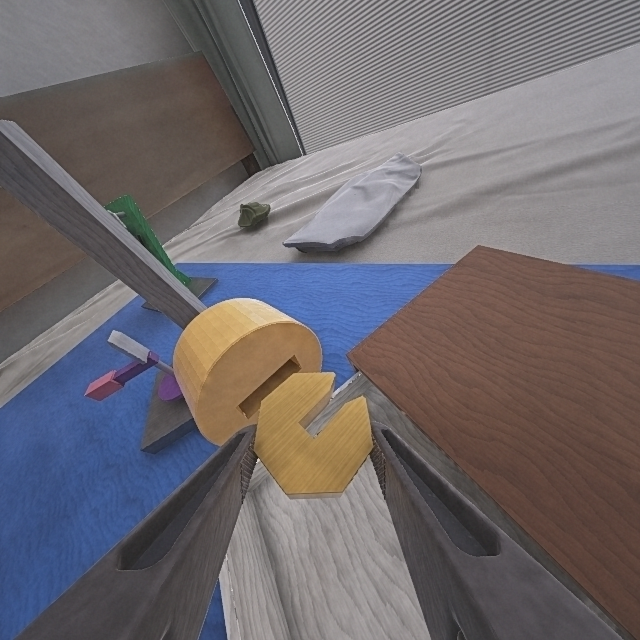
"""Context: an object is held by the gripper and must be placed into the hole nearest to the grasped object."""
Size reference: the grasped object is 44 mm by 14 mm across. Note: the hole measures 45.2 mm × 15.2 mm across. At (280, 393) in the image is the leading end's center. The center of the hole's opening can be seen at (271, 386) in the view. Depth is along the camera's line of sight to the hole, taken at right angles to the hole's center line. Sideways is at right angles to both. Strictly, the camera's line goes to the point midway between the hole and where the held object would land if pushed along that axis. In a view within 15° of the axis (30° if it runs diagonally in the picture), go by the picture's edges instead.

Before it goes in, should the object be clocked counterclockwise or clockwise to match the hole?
counterclockwise

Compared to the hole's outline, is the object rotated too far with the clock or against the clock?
with

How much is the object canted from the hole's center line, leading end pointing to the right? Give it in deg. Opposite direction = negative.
0

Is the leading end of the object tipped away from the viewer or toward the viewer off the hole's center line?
Toward

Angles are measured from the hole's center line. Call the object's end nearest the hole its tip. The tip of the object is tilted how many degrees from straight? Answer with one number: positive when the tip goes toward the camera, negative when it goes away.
+14°

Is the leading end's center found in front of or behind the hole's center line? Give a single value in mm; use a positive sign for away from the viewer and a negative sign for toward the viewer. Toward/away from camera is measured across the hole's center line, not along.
-25.5
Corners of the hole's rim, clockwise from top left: (235, 407), (294, 354), (301, 368), (248, 419)
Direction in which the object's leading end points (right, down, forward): [-0.73, -0.49, 0.48]
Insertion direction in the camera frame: [-0.67, -0.33, 0.67]
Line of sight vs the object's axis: 65°

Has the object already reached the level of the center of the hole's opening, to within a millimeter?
No
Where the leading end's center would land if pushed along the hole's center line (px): (250, 363)
